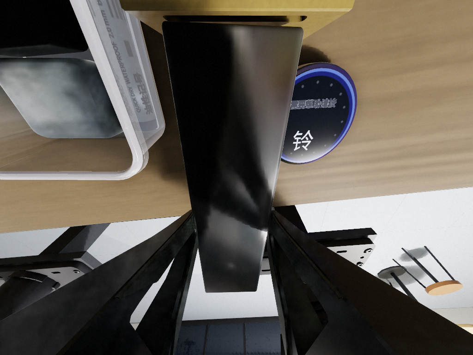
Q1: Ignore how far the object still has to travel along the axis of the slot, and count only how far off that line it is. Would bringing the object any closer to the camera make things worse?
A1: Yes

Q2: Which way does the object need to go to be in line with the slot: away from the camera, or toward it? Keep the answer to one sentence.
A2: It needs to go away from the camera.

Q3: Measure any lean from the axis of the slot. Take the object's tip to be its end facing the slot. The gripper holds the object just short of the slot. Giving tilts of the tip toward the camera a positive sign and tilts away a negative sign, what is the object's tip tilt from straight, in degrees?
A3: -4°

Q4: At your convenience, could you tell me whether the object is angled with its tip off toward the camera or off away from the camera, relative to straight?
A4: Away

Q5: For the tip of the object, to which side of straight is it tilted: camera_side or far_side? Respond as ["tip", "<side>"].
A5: ["tip", "far_side"]
